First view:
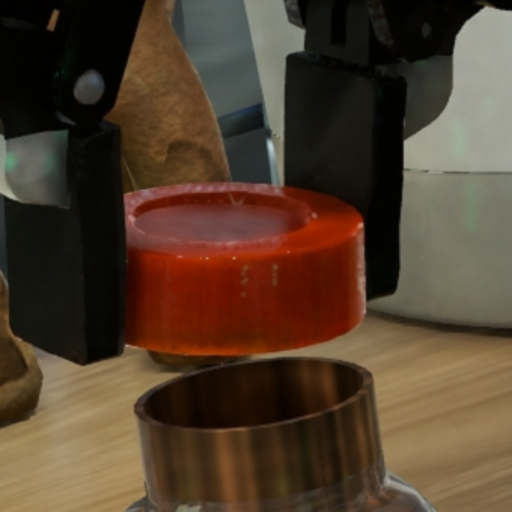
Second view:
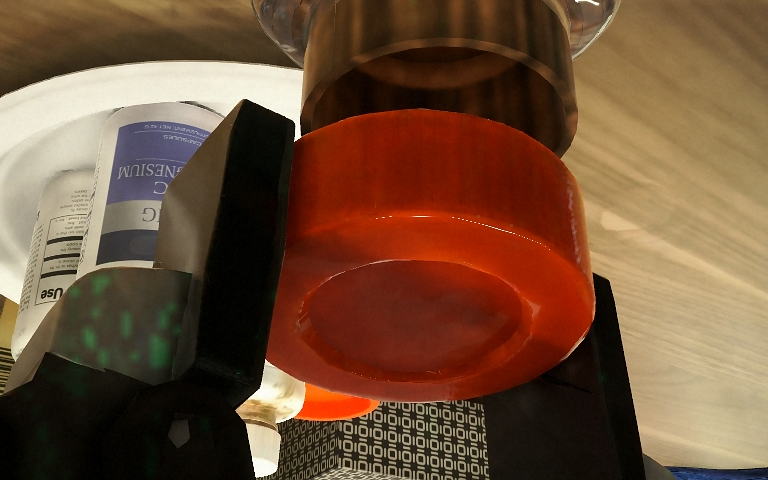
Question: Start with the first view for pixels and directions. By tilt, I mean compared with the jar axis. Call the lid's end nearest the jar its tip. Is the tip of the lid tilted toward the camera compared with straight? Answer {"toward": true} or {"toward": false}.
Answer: {"toward": false}

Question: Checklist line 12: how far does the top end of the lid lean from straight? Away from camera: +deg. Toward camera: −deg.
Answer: -2°

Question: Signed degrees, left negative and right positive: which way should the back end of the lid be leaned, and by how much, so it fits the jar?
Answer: -7°

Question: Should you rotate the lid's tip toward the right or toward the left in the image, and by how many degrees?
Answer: Toward the right, 7°

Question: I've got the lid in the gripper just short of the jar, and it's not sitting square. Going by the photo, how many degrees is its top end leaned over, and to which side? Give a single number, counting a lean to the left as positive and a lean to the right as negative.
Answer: -7°

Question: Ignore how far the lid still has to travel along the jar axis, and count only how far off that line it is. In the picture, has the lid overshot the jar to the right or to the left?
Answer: It has overshot to the left.

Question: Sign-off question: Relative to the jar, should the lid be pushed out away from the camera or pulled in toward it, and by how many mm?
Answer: In toward the camera, 4 mm

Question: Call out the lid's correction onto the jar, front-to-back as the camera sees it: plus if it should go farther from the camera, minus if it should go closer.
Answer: -4 mm
